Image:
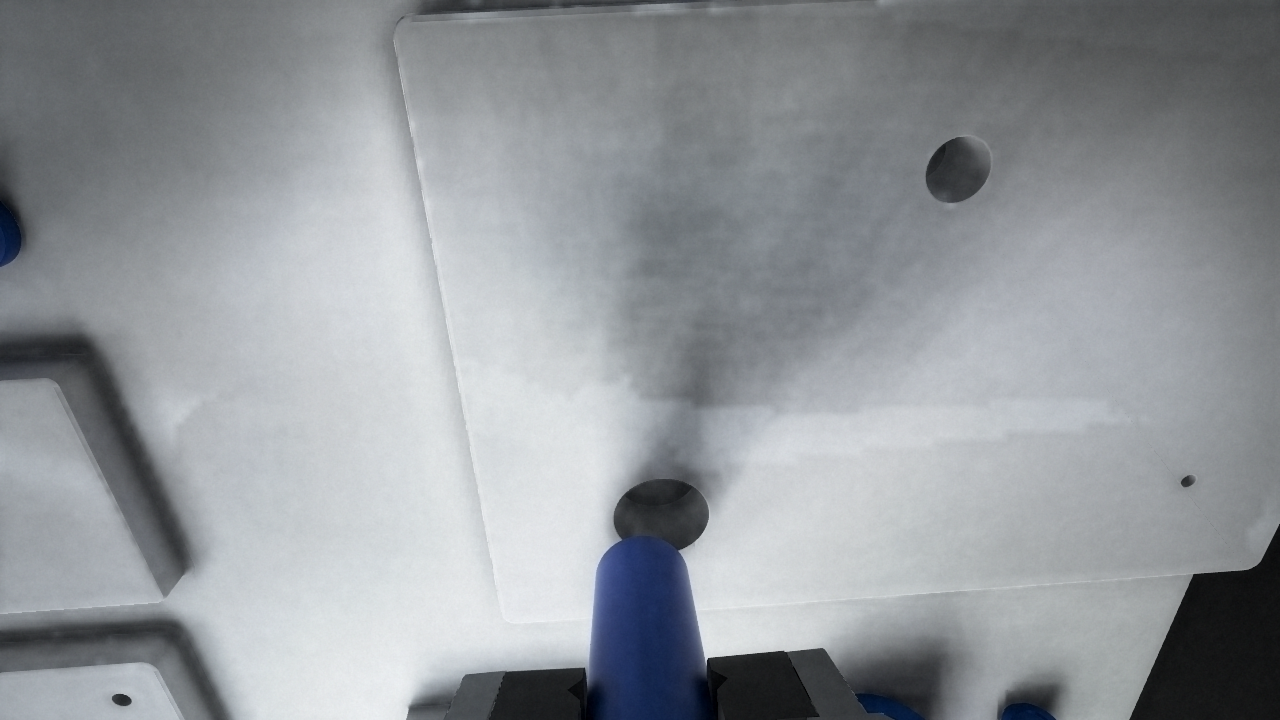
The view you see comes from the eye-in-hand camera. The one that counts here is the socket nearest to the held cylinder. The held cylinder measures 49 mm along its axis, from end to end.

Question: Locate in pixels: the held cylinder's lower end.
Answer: (642, 577)
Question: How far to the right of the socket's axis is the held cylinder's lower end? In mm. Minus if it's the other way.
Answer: -4.4
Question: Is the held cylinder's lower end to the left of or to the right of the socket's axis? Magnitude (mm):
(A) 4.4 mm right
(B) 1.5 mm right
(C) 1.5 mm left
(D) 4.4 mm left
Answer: D
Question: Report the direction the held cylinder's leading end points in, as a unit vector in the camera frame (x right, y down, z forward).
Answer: [-0.03, -0.18, 0.98]
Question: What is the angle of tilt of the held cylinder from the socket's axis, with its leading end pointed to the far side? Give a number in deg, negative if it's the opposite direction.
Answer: 17
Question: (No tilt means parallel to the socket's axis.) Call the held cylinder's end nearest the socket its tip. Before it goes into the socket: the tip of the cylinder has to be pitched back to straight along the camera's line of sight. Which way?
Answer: Toward the lens
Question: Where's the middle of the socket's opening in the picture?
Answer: (661, 517)
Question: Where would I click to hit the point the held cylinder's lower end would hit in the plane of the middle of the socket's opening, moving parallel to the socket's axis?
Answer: (639, 549)
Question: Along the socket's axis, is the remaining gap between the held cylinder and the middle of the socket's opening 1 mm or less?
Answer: no
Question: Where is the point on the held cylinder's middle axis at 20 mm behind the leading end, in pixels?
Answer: (646, 646)
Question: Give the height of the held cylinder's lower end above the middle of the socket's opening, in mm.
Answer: 7.1 mm
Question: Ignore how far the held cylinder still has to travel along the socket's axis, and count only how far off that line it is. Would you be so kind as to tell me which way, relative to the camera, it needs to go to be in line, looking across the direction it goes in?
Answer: Toward the camera
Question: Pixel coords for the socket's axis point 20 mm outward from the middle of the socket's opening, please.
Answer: (672, 604)
